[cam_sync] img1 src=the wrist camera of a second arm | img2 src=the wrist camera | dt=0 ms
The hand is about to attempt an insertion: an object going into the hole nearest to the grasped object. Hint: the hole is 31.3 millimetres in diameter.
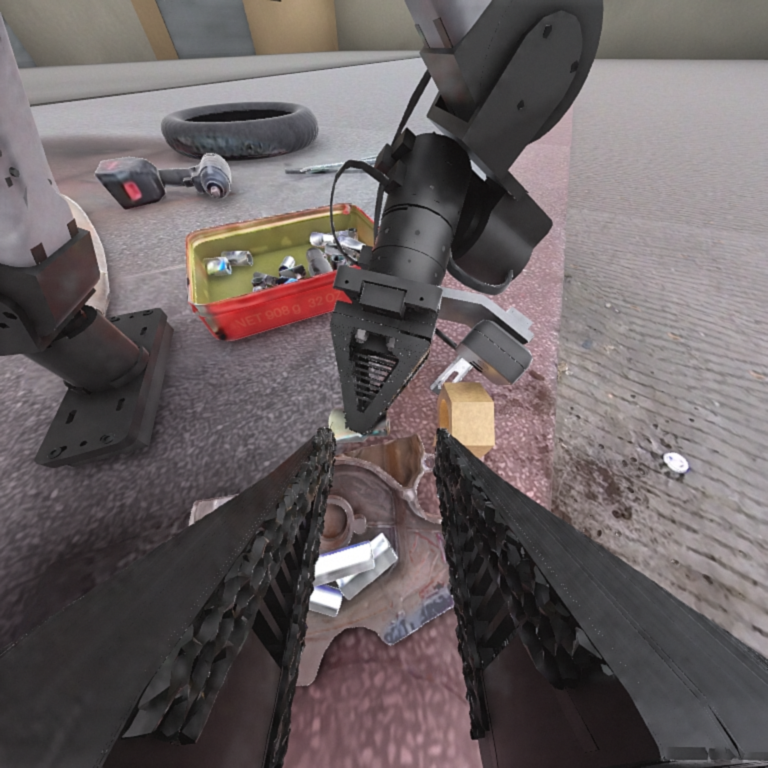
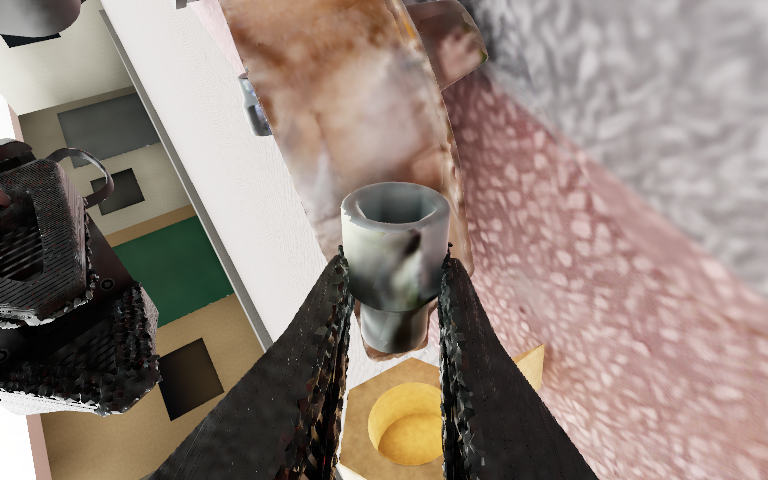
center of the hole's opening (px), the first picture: [443, 420]
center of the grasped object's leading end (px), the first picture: [388, 423]
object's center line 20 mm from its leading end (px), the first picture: [362, 424]
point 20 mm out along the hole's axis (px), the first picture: [417, 420]
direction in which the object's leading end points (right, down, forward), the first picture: [0.99, -0.06, -0.16]
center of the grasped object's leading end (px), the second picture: [393, 330]
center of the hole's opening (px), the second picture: [412, 420]
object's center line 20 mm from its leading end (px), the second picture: [394, 277]
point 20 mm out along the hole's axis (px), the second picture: [404, 384]
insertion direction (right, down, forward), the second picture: [0.16, 0.82, 0.56]
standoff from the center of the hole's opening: 42.5 mm
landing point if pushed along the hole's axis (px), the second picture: [411, 414]
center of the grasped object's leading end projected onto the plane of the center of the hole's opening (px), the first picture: [443, 423]
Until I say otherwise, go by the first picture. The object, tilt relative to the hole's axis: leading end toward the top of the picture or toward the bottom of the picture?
up
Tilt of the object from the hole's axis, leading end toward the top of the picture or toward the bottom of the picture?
up
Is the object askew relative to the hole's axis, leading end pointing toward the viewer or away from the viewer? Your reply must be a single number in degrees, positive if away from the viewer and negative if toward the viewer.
-9
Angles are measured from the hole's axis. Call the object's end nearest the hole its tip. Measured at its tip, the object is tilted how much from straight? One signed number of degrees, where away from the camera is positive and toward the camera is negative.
-9°
